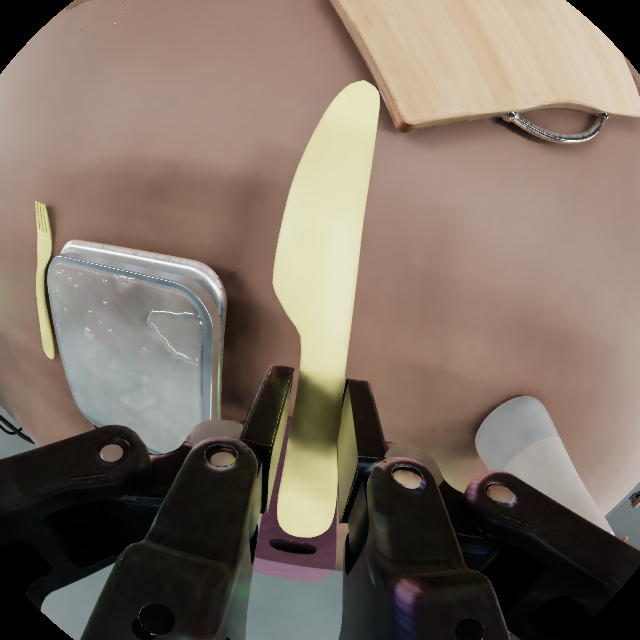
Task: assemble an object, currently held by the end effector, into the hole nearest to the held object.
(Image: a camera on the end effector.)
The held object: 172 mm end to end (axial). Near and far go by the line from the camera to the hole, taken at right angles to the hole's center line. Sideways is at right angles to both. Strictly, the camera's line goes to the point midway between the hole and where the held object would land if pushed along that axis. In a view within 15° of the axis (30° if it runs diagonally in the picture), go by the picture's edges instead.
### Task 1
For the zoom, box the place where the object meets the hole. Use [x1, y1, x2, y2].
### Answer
[200, 350, 430, 580]
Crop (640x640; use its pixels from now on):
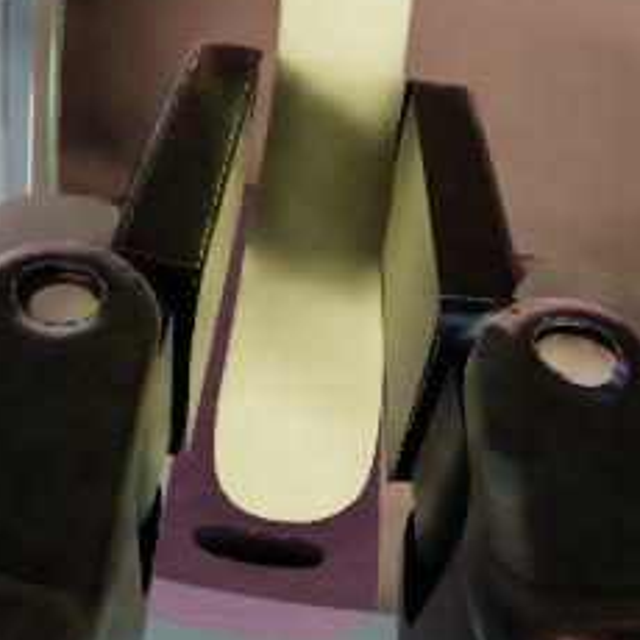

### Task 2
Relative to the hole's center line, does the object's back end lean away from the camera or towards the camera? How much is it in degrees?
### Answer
away, 4°

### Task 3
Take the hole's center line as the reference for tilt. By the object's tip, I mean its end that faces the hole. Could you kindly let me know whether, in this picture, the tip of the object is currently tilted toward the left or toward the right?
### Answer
The tip is tilted toward the right.

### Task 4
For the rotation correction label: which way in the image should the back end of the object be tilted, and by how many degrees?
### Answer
Right, 15°

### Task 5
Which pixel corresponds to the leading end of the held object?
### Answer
[285, 515]

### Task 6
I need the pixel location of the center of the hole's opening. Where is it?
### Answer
[259, 547]

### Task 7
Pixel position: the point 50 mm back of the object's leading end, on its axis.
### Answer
[315, 298]

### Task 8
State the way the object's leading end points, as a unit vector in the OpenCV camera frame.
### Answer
[-0.11, 0.97, 0.21]

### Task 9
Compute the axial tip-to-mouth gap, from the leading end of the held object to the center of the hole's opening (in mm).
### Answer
19 mm

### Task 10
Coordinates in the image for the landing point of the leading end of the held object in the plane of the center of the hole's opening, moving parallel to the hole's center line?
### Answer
[258, 548]

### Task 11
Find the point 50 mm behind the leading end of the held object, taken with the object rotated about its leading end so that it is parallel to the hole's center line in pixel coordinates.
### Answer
[397, 368]
